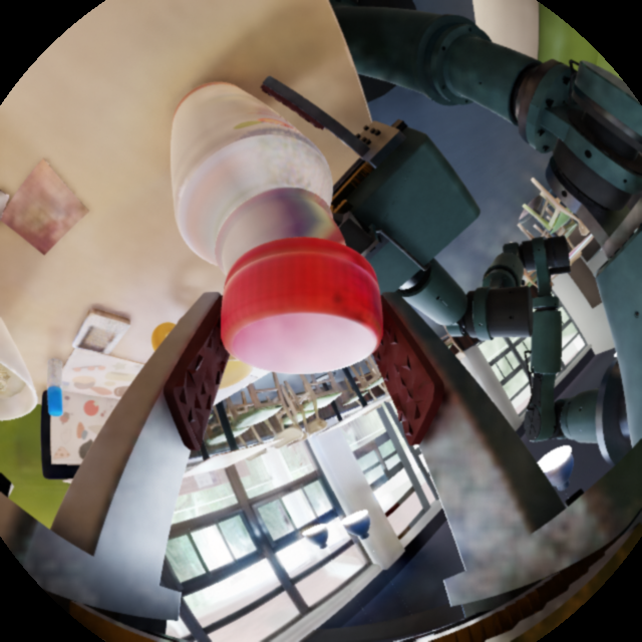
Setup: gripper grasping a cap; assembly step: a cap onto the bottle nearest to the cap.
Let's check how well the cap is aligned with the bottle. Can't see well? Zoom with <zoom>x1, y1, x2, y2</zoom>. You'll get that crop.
<zoom>180, 180, 420, 420</zoom>
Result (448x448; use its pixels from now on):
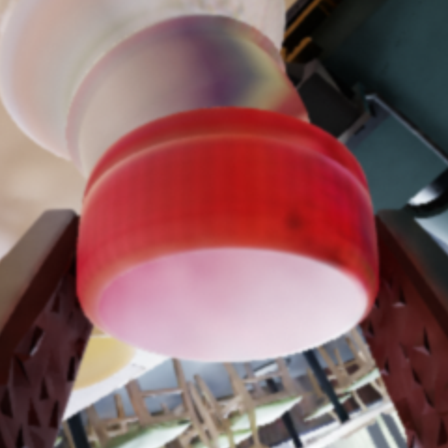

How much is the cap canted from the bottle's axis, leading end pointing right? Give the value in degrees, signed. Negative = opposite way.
21

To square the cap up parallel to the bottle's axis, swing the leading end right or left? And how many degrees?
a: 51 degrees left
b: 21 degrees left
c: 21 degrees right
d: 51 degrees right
b

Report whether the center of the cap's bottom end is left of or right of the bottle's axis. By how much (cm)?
left, 0.04 cm

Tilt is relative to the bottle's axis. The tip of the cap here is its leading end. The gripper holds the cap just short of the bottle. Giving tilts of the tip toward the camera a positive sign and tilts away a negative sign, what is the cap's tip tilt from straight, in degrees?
-7°

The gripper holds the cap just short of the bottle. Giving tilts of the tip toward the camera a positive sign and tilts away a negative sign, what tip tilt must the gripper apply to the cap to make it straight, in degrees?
+7°

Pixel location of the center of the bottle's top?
(208, 168)

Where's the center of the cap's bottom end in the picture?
(226, 209)

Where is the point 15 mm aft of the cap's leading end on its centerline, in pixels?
(228, 302)

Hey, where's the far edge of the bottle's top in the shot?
(235, 221)

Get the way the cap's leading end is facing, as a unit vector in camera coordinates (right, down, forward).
[-0.05, -0.87, 0.50]

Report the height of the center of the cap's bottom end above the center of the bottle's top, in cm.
0.84 cm

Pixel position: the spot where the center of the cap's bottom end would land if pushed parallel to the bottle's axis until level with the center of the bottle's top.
(205, 169)

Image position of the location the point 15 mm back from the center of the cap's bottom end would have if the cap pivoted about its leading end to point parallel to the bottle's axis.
(271, 294)

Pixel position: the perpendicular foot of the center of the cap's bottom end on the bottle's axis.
(229, 209)
